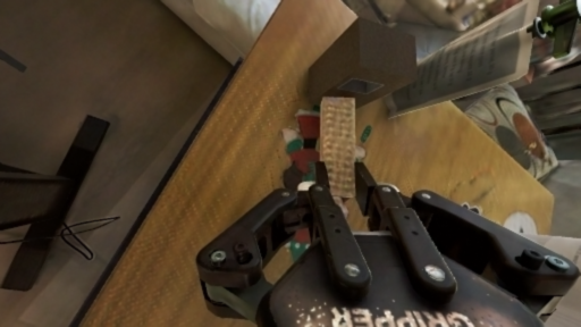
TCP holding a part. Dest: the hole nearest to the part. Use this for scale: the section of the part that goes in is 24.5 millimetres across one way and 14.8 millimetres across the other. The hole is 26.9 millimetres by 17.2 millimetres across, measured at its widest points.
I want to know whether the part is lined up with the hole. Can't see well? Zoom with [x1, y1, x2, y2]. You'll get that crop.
[280, 50, 450, 220]
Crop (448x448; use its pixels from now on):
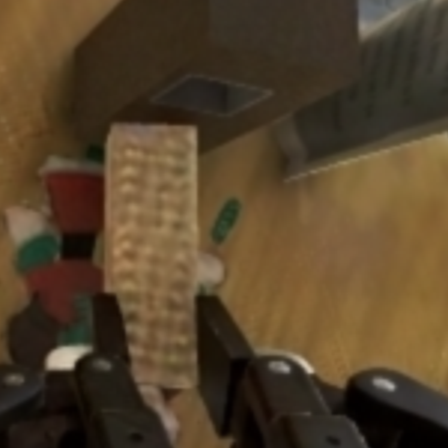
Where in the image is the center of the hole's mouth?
(210, 96)
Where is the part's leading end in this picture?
(149, 134)
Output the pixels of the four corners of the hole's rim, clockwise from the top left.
(153, 101), (191, 75), (270, 92), (227, 115)
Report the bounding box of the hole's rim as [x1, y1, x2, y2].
[153, 75, 270, 115]
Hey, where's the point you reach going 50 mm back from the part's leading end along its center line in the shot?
(149, 298)
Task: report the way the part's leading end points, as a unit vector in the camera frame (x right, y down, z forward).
[0.03, -0.98, 0.17]
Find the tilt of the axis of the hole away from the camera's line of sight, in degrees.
67 deg
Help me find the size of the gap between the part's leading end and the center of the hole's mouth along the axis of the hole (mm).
7.0 mm
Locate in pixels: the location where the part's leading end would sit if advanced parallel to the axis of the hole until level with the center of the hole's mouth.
(148, 112)
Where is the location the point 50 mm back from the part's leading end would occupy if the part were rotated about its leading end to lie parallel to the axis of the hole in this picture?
(152, 300)
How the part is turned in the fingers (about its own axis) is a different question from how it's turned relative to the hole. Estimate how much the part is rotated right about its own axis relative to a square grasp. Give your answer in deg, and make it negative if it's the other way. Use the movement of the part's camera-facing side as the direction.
+1
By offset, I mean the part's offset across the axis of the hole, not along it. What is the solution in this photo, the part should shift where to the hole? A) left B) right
B
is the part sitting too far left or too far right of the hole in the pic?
too far left
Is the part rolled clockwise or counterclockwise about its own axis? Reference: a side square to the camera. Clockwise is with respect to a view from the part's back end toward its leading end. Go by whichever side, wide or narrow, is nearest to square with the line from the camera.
clockwise
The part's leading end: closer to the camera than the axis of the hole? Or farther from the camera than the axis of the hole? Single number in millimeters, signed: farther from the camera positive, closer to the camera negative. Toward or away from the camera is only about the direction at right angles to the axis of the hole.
+6.5
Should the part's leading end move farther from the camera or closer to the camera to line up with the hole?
closer
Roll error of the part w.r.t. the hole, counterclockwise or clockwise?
counterclockwise
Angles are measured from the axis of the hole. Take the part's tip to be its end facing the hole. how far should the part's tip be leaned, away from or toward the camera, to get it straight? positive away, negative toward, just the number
-5°
